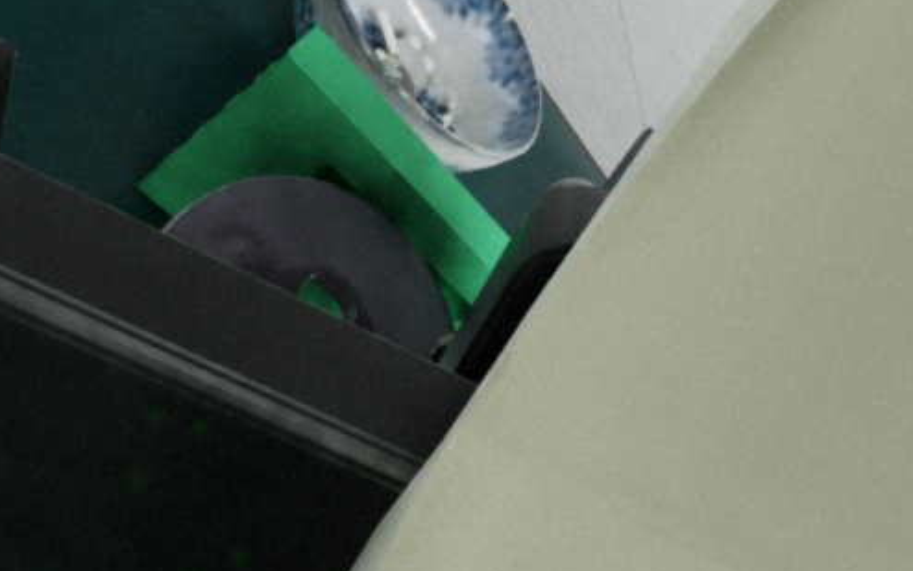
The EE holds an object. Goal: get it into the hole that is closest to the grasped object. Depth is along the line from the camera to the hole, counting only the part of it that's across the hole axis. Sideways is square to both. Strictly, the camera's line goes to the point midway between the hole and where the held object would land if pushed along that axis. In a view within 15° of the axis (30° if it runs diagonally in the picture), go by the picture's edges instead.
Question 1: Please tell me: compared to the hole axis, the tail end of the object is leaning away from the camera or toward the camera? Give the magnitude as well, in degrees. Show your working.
If it were straight, the object would be seen about 44° from end-on
It's seen about 47° from end-on
Its tail end leans 47 - 44 = 3° away from the camera, so its leading end points toward the camera
Final answer: Away, 3°

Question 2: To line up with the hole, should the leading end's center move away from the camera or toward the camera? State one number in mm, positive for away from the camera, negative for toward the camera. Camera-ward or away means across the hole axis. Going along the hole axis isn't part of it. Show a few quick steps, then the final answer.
Leading end at (393, 232), hole at (396, 248)
Gap along the axis ≈ 3.2 mm
Pushed straight in, it lands at (397, 225)
Its miss has a component of 21.1 px toward the camera
Scale that way ≈ 2.55 px/mm
Offset = 21.1 / 2.55 = 8.3 mm
Final answer: 8.3

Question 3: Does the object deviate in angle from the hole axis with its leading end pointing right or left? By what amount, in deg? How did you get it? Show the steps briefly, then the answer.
Leading end at (393, 232)
20 mm back along its center line: (365, 282)
If it were straight, that would be at (368, 280)
The difference has a component of 1.6 px left
At about 4.01 px/mm, that's 1.6 / 4.01 = 0.4 mm
Its tail end leans asin(0.4 / 20) = 1° that way, so its leading end points right
Final answer: Right, 1°

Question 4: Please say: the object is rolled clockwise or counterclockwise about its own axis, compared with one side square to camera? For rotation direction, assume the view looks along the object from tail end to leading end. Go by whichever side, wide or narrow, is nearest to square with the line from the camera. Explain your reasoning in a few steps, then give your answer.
Across its leading end, its midline runs from (365, 204) to (420, 259)
Square to the camera, that would run from (357, 212) to (429, 252)
So it's rolled about 24° clockwise
Final answer: Clockwise
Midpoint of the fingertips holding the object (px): (596, 255)
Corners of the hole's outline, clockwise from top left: (305, 177), (327, 161), (478, 312), (455, 323)
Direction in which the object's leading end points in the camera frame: [0.23, -0.68, 0.70]
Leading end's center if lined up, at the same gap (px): (393, 256)
